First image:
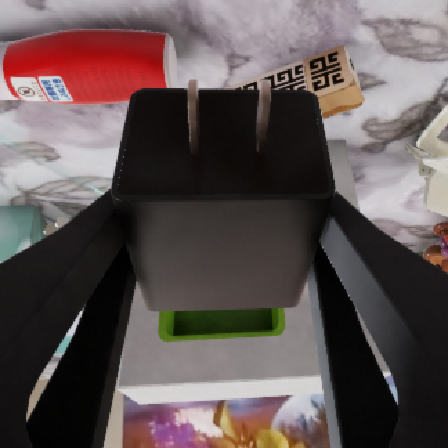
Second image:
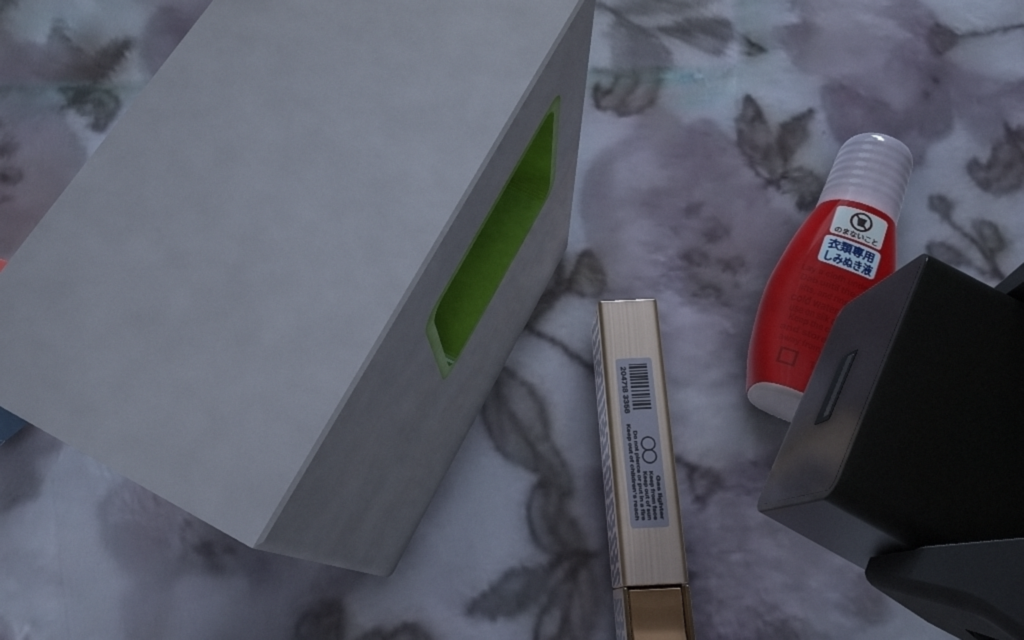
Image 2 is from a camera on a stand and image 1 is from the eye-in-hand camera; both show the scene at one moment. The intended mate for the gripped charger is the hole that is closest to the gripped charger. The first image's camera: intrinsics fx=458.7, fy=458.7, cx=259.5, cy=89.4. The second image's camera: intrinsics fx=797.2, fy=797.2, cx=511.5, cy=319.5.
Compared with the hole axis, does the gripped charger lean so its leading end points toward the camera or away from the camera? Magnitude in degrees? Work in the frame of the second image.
toward, 5°

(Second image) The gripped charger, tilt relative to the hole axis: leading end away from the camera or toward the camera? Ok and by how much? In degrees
toward, 5°

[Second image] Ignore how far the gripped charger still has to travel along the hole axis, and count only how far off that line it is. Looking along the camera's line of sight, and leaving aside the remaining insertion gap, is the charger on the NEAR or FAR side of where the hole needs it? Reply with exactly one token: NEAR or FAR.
NEAR

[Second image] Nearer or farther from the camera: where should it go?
farther

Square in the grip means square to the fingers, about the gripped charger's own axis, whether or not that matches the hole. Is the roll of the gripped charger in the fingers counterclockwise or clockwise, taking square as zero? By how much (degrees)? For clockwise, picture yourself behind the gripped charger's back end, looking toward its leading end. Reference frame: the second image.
counterclockwise, 1°

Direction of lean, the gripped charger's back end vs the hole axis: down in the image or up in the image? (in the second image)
down

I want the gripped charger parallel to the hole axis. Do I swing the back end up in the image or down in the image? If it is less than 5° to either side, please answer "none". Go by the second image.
none

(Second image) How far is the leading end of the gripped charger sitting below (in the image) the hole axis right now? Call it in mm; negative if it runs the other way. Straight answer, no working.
-2

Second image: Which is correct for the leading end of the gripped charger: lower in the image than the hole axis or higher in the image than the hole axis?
higher
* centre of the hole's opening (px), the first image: [222, 291]
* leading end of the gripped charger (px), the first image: [223, 257]
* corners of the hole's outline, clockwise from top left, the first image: [170, 254], [273, 251], [279, 330], [164, 336]
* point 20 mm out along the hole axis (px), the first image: [221, 274]
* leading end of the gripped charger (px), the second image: [835, 386]
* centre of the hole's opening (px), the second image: [499, 244]
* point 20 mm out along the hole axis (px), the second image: [602, 291]
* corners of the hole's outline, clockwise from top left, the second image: [554, 103], [549, 191], [449, 370], [432, 315]
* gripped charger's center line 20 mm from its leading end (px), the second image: [954, 450]
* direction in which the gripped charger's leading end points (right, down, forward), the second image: [-0.88, -0.48, 0.07]
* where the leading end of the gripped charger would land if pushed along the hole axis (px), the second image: [494, 231]
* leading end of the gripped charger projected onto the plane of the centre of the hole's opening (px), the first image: [226, 312]
